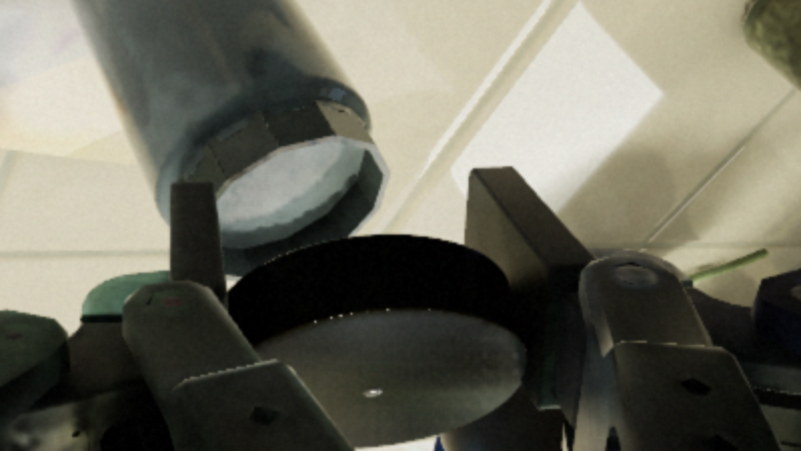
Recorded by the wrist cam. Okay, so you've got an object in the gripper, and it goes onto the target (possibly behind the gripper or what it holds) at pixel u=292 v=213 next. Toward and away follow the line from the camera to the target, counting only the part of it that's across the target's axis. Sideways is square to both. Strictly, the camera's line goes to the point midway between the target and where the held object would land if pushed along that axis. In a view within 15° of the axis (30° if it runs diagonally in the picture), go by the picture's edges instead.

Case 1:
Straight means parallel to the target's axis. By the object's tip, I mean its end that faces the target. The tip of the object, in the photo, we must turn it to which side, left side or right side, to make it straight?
left

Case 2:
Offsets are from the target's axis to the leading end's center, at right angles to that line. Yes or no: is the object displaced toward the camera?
Yes
